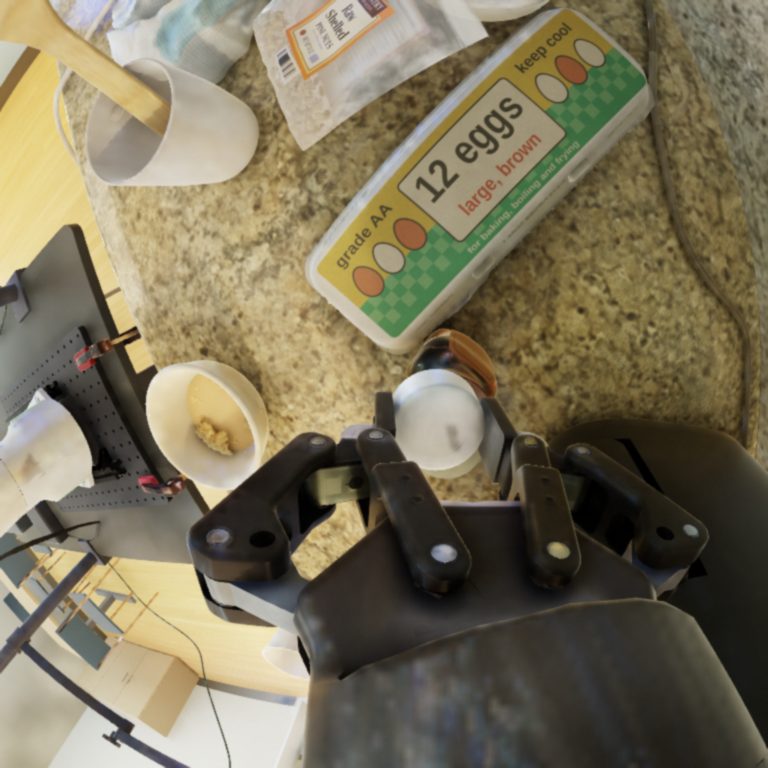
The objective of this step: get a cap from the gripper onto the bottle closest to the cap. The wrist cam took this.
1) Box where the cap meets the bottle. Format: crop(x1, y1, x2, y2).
crop(290, 240, 530, 480)
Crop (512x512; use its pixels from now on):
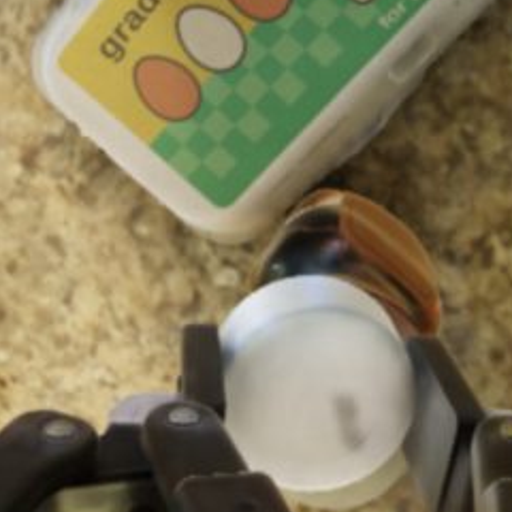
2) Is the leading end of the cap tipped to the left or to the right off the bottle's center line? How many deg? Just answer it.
left, 10°
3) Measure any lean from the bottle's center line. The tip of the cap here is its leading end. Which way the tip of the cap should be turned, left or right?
It should be turned to the right.
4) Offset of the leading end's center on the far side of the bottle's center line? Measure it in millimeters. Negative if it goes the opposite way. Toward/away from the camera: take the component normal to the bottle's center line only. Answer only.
-23
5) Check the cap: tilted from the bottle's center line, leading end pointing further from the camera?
yes
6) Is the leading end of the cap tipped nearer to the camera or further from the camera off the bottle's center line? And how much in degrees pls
further, 7°
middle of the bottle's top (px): x=330, y=448
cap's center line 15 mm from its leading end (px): x=315, y=396
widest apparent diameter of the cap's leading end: 192 px
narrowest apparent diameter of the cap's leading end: 177 px
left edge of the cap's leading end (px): x=210, y=362
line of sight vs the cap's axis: 22°
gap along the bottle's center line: 6 mm
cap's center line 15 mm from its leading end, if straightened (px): x=300, y=403
